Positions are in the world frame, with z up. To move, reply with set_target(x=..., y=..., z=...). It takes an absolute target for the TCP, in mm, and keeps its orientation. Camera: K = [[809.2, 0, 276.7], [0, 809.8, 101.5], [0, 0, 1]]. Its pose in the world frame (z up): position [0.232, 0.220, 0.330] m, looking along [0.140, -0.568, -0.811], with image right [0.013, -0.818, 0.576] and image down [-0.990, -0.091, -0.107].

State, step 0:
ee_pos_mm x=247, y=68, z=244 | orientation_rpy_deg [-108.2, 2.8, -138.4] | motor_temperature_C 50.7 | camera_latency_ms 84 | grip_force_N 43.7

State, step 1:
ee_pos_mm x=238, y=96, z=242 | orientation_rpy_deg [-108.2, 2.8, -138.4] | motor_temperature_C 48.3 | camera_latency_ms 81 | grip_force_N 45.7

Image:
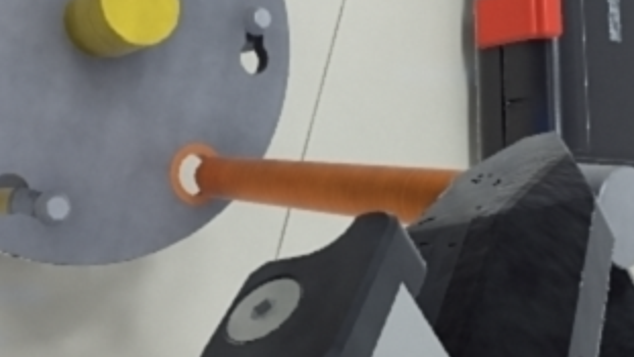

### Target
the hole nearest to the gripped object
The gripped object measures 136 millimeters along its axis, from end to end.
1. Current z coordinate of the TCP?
242
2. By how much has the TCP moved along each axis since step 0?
x=-9, y=28, z=-2
